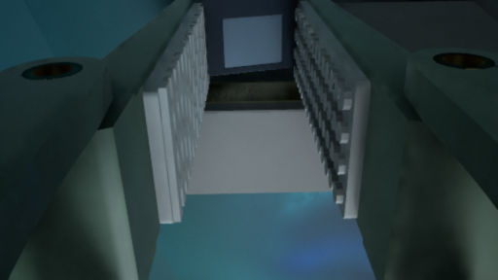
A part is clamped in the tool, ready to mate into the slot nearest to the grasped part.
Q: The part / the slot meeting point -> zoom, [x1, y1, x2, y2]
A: [150, 0, 340, 190]
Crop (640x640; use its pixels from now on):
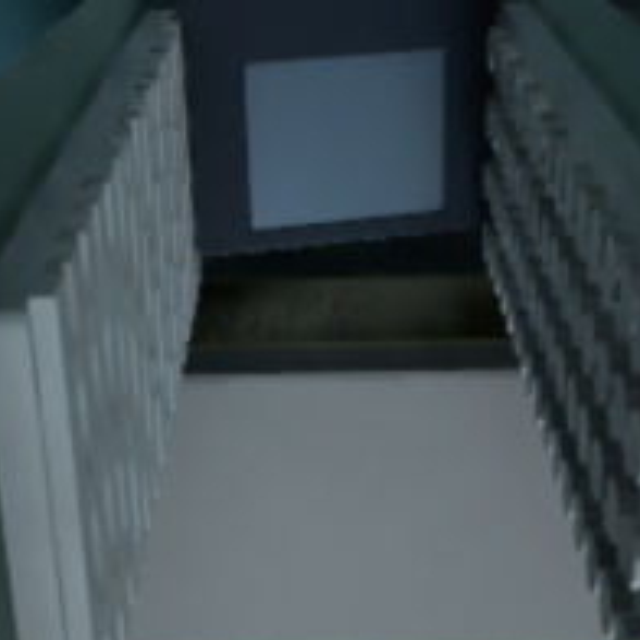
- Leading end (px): [341, 233]
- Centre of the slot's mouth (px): [350, 309]
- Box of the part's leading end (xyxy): [189, 211, 491, 257]
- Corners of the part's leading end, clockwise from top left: [189, 241], [472, 211], [491, 225], [200, 257]
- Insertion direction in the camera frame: [0.01, 0.79, 0.61]
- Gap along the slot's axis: 0.7 cm
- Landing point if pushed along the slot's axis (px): [342, 311]
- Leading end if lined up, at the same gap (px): [350, 231]
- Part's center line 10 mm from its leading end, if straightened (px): [341, 119]
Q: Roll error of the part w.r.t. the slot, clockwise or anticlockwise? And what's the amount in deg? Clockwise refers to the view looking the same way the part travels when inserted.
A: 15° anticlockwise
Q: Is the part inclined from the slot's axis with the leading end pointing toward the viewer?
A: Yes
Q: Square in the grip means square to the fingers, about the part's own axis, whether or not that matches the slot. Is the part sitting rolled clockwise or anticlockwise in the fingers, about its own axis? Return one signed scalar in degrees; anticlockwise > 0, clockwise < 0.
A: 15
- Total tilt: 11°
